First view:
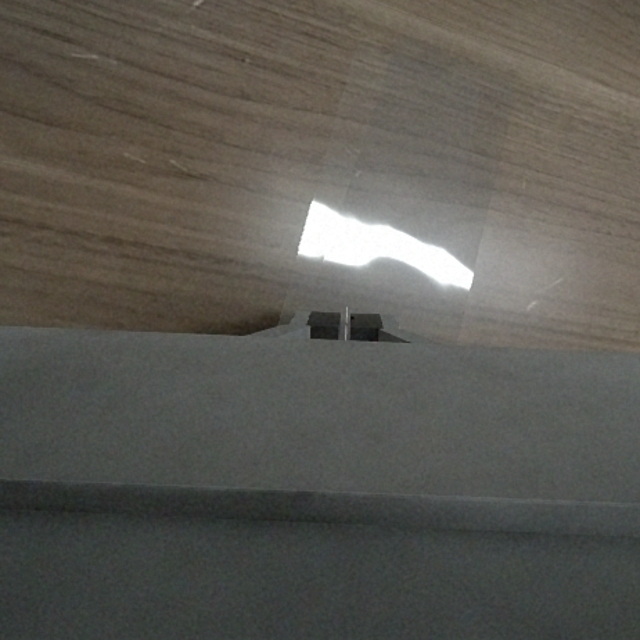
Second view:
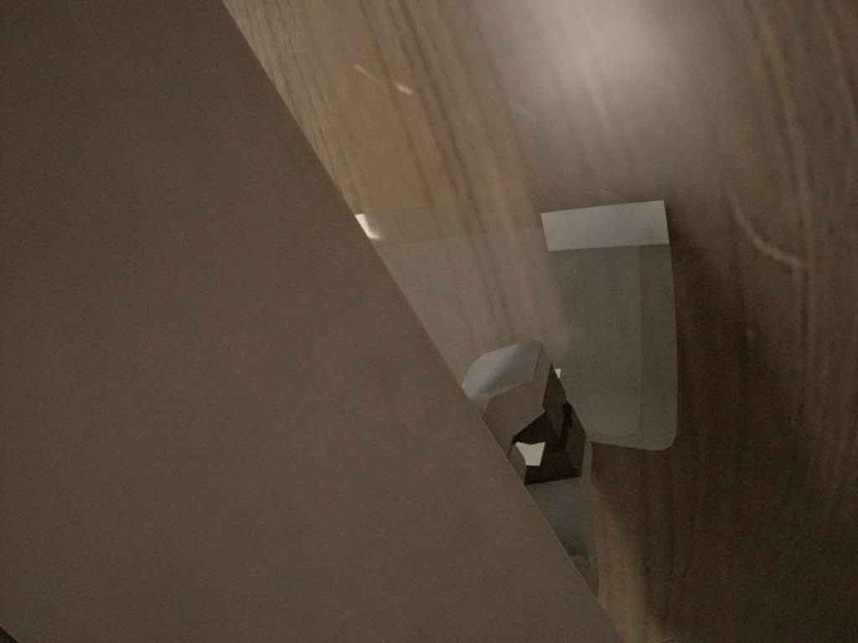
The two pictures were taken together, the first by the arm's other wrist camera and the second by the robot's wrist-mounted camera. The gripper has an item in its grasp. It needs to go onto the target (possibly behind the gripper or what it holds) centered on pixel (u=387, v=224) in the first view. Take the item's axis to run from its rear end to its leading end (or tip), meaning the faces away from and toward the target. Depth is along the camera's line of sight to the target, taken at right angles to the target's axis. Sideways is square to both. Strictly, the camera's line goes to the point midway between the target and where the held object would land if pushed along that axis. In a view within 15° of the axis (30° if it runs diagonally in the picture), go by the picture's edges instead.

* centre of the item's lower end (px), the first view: (416, 214)
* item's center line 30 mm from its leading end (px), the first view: (452, 192)
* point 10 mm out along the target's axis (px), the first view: (395, 219)
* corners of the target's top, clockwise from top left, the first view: (357, 36), (488, 86), (422, 438), (254, 405)
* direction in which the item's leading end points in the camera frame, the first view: [-0.21, 0.15, 0.96]
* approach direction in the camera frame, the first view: [-0.20, 0.14, 0.97]
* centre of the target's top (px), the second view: (423, 332)
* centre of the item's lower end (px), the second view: (394, 306)
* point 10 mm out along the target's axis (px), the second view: (402, 346)
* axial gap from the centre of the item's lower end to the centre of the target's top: 3 mm
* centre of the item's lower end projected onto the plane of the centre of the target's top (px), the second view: (399, 303)
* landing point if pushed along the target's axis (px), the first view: (413, 215)

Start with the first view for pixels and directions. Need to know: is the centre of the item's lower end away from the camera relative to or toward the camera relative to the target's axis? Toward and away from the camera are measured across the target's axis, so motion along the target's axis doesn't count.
away

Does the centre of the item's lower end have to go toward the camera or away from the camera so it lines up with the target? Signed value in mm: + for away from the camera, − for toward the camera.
-12

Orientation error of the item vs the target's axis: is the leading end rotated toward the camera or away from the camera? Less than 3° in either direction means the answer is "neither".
neither

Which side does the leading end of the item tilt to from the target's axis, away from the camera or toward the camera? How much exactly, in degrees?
toward, 1°

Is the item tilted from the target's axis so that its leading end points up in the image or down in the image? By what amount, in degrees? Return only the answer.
0°

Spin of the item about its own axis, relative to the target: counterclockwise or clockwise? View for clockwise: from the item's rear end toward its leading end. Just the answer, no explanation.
clockwise
